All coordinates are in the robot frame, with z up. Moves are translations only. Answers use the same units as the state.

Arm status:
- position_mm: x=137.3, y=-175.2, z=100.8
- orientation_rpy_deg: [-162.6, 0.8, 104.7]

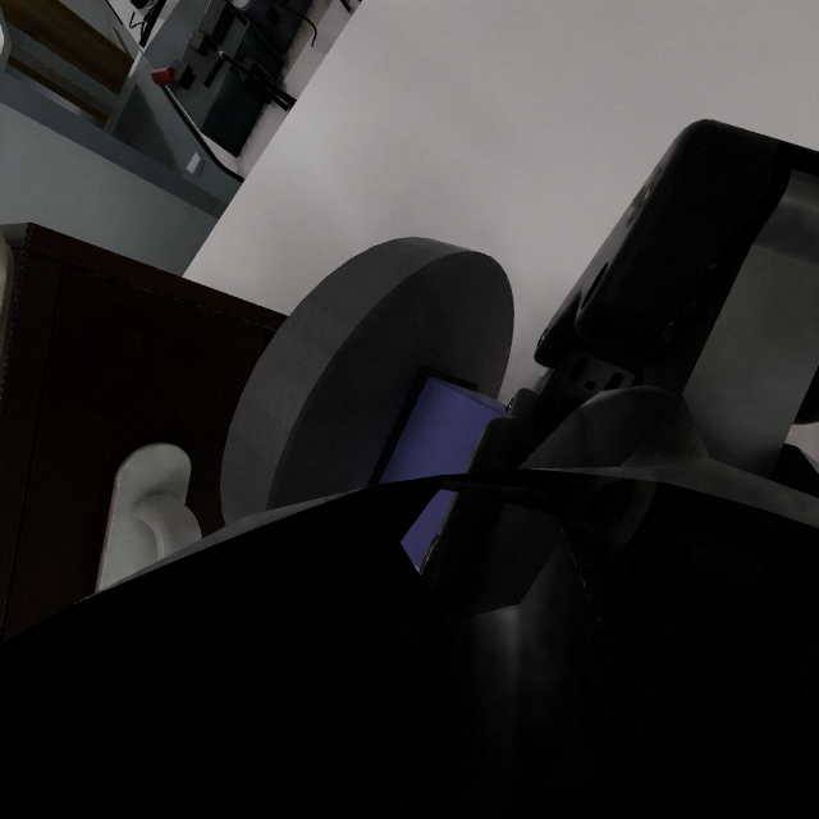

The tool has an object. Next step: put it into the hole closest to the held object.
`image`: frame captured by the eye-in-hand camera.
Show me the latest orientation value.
[-162.6, 0.8, 104.7]
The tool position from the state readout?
x=137.3, y=-175.2, z=100.8
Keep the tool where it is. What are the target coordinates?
x=137.3, y=-175.2, z=100.8
